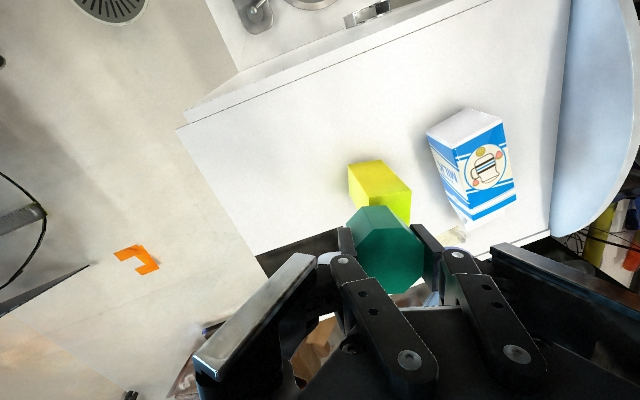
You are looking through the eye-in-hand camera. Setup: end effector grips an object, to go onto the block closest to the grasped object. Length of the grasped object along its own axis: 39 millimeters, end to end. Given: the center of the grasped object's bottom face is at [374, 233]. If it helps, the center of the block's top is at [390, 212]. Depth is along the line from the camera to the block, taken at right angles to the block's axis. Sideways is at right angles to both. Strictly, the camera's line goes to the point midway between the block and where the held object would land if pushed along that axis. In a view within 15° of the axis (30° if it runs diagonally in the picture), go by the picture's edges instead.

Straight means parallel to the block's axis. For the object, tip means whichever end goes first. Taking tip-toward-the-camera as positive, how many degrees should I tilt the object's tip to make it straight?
15 degrees
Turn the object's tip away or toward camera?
toward
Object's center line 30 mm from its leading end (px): [385, 254]
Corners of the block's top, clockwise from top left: [368, 197], [412, 190], [410, 226], [369, 233]
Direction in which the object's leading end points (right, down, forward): [-0.01, -0.27, 0.96]
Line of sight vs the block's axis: 39 degrees
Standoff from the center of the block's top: 10.9 mm
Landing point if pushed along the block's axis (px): [369, 223]
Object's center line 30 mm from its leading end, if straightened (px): [391, 264]
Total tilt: 15 degrees
